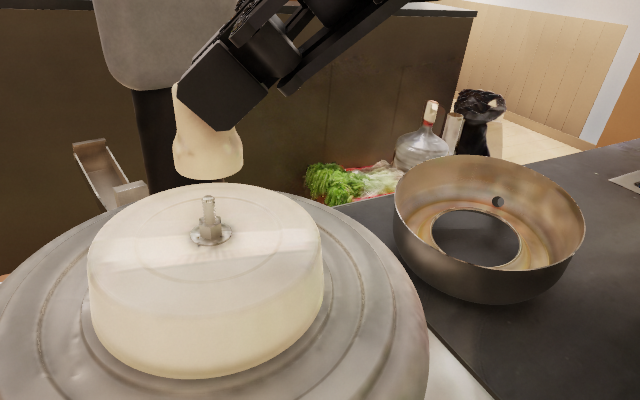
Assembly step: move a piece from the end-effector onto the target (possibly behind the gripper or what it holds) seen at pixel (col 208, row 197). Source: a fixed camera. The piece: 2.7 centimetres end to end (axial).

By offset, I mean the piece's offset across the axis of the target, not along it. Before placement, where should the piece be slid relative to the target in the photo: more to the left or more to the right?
It should be slid more to the left.
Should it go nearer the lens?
No
